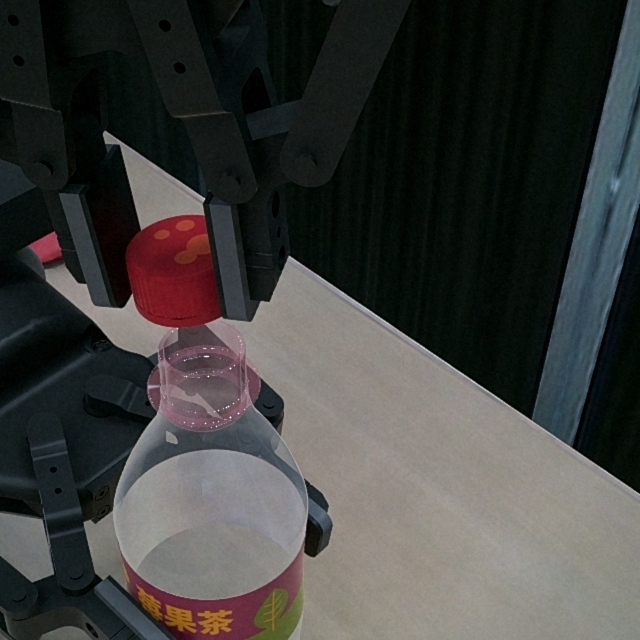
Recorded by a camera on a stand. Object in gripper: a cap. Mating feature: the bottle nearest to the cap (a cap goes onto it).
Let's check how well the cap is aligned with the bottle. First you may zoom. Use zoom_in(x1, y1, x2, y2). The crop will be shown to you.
zoom_in(70, 140, 360, 430)
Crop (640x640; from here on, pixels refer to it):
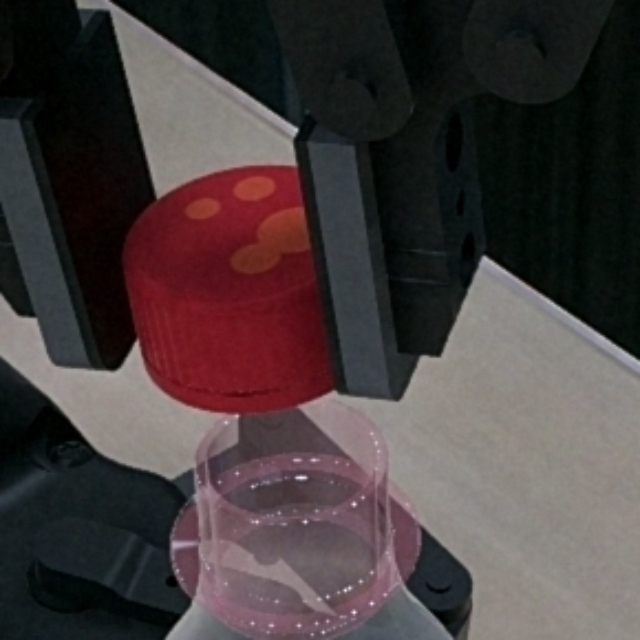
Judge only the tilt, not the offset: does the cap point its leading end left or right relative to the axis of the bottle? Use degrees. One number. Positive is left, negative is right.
-5.2
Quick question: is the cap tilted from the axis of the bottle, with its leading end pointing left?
No
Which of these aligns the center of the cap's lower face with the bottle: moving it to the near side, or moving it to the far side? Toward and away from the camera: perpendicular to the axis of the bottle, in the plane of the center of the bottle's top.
Far side
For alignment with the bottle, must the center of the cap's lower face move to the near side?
No
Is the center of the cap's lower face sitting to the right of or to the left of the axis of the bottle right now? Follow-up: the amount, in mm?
Left, 1.8 mm
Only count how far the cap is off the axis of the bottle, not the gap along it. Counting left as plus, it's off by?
1.8 mm
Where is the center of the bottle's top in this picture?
(290, 456)
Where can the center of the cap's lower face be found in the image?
(265, 336)
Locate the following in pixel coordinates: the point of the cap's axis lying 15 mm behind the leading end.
(243, 234)
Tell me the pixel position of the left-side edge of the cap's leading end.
(142, 355)
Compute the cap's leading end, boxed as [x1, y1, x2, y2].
[143, 262, 386, 415]
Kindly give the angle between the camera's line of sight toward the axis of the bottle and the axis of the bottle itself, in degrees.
47.4 deg
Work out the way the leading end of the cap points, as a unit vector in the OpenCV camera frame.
[0.09, 0.77, 0.64]
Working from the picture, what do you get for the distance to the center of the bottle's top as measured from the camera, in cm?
29.5 cm
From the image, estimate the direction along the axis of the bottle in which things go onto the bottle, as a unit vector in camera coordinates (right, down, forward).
[-0.01, 0.75, 0.66]
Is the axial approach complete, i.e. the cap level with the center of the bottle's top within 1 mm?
No
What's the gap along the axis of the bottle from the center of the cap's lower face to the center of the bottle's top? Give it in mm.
24.1 mm
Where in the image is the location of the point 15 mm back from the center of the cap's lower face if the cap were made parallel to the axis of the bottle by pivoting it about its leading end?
(255, 236)
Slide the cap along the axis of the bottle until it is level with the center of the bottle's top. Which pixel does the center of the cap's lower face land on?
(278, 482)
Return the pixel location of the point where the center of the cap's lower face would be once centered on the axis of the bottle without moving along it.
(278, 310)
